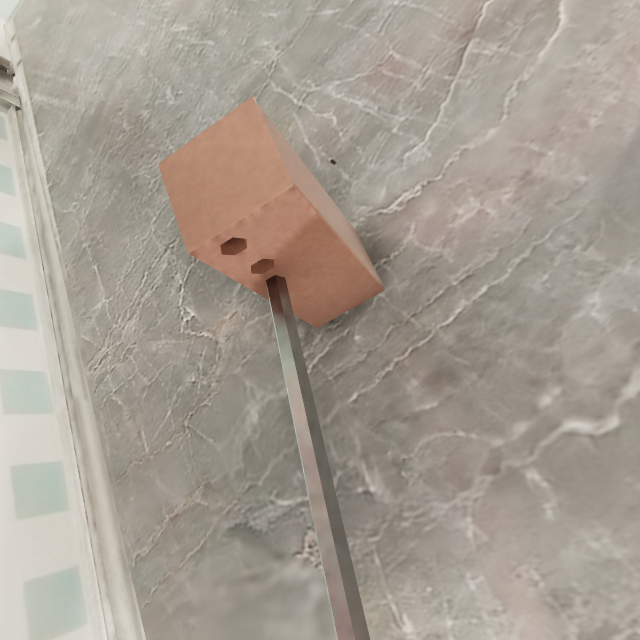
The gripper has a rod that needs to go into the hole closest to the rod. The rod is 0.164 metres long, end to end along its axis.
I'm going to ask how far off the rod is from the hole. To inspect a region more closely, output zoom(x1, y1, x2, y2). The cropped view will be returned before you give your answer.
zoom(200, 230, 350, 380)
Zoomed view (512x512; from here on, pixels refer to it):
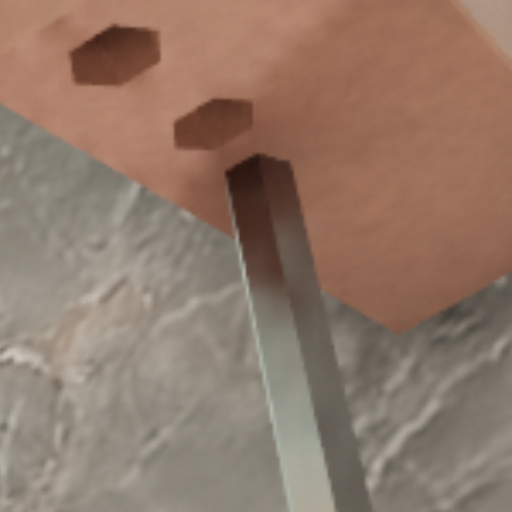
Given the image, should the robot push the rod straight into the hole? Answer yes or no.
No. Swing the rod's back end 7° to the right and 15° away from the viewer, pivoting on its leading end. Move the rod 0.0014 m to the left and 0.0039 m toward the viewer. Then slide it straight in.
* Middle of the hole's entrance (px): (213, 124)
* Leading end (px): (258, 179)
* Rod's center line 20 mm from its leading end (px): (309, 413)
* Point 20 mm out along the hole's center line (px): (317, 381)
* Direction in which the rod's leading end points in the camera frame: [-0.21, -0.76, 0.61]
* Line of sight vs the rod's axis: 47°
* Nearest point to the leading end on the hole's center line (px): (228, 161)
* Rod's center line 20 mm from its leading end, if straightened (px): (363, 434)
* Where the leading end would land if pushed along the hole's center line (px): (244, 144)
